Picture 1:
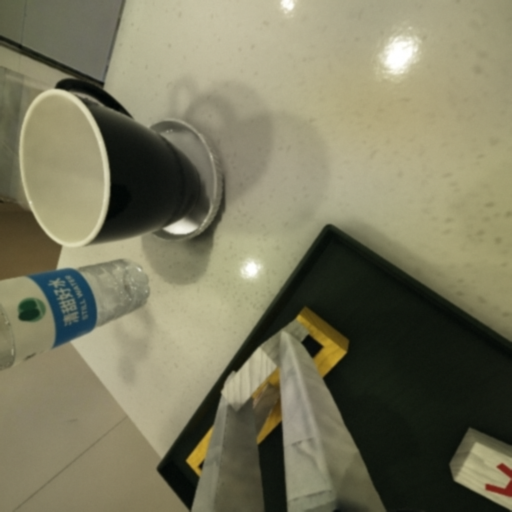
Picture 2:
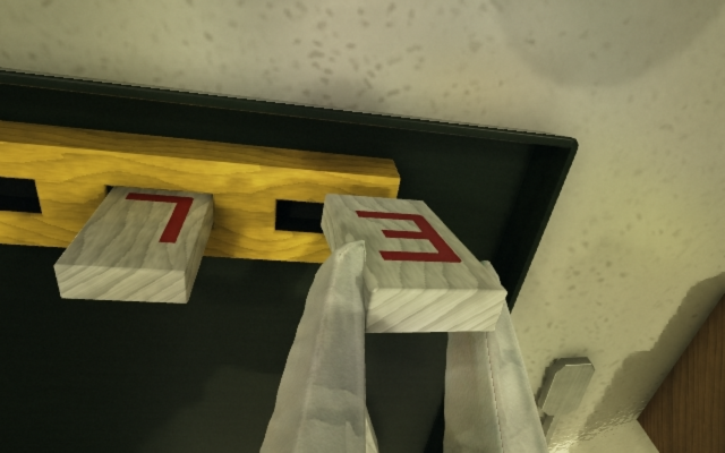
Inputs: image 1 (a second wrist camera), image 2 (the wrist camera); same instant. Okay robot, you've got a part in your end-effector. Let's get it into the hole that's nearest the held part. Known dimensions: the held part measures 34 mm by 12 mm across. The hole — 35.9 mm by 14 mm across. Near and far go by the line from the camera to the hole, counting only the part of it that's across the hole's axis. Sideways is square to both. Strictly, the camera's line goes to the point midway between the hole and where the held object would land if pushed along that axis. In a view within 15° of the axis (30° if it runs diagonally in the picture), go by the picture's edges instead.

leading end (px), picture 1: [287, 342]
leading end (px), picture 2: [372, 213]
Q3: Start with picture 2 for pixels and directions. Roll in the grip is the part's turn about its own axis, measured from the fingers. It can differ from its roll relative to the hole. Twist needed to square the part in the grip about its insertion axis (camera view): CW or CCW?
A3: CW
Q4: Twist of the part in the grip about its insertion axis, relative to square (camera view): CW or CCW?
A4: CCW
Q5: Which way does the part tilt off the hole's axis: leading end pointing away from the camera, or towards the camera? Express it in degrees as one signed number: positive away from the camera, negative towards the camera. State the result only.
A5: 4
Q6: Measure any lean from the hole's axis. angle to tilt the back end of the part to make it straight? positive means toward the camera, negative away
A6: -4°
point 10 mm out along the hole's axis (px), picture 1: [298, 364]
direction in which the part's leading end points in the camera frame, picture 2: [-0.25, -0.43, 0.87]
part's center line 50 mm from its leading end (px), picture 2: [428, 298]
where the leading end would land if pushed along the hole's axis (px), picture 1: [295, 330]
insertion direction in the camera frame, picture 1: [0.43, -0.17, 0.88]
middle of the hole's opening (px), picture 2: [323, 220]
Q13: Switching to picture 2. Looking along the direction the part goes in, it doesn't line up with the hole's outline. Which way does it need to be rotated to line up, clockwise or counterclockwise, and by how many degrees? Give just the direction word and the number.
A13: counterclockwise 3
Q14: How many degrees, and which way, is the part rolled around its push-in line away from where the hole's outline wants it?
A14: 3° clockwise.
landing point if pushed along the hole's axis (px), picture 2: [366, 187]
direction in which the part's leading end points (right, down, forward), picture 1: [0.45, 0.00, 0.89]
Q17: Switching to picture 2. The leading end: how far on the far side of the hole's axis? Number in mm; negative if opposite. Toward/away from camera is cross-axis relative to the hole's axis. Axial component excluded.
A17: -11
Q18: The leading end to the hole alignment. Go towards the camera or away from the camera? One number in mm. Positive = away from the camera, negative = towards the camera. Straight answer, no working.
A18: 11
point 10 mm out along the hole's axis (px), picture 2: [324, 234]
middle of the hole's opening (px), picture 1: [302, 356]
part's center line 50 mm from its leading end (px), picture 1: [252, 375]
